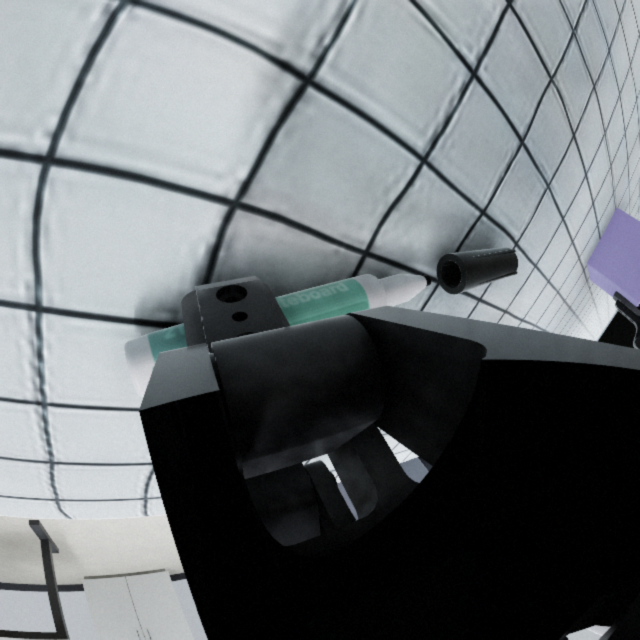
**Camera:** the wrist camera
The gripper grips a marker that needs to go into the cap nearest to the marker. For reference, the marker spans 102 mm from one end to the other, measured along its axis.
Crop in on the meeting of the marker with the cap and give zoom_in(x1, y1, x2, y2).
zoom_in(340, 210, 490, 360)
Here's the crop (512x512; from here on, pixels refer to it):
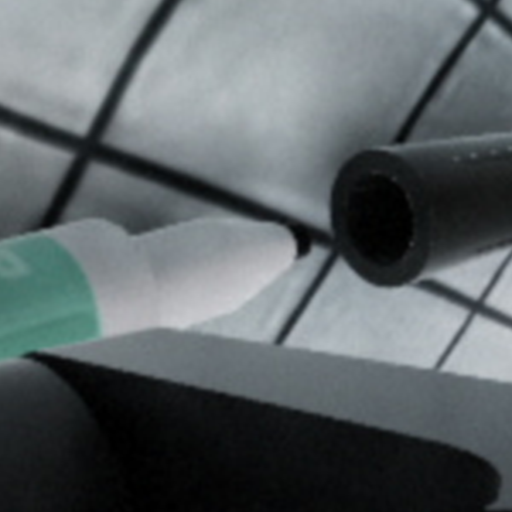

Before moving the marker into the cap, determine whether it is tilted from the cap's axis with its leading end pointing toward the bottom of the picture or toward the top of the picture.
up

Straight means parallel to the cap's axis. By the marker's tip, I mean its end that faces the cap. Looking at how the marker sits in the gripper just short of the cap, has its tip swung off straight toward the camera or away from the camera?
Its tip has swung 3° away from the camera.

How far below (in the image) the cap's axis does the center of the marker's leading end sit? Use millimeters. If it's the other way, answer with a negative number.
0.3

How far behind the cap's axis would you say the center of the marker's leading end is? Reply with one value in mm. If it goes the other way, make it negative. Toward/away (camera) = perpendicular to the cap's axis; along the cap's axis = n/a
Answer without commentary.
4.0

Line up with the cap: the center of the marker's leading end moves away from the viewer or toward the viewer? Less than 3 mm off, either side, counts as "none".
toward
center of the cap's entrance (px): [378, 219]
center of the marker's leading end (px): [299, 240]
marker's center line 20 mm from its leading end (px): [166, 280]
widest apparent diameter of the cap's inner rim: 91 px
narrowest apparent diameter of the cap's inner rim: 65 px
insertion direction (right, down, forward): [0.88, -0.23, 0.40]
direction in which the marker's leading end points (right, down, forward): [0.85, -0.27, 0.45]

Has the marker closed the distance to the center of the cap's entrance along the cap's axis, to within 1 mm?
no
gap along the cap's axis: 9.1 mm
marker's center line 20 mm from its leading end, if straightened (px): [158, 273]
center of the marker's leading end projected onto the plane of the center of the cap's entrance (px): [354, 227]
